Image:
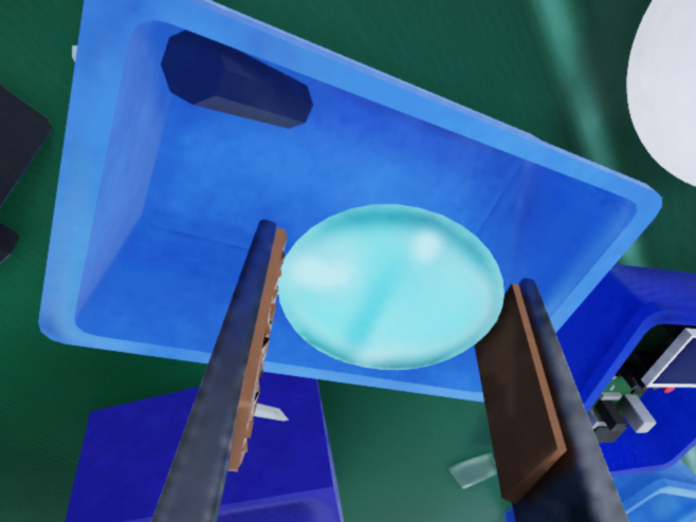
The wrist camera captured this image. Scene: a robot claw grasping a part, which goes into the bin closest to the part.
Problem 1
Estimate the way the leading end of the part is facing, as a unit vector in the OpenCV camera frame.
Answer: [-0.04, -0.74, 0.67]
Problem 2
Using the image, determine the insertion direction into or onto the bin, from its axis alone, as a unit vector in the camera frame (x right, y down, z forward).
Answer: [-0.23, -0.65, 0.72]
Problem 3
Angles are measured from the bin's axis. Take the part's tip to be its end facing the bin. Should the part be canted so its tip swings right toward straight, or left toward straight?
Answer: Left
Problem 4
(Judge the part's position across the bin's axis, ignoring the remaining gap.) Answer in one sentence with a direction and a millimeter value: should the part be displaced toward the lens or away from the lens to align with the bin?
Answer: It should be displaced 5.2 mm toward the lens.
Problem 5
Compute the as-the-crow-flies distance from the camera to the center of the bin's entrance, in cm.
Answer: 13.4 cm
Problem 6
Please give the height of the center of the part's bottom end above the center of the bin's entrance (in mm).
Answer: 9.6
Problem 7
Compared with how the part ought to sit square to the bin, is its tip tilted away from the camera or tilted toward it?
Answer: Toward it
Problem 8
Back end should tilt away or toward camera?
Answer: toward
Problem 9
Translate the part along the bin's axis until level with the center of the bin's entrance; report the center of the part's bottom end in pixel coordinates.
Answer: (381, 278)
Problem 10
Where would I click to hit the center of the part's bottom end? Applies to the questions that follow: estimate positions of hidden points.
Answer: (389, 301)
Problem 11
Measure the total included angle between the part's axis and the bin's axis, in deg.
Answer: 12
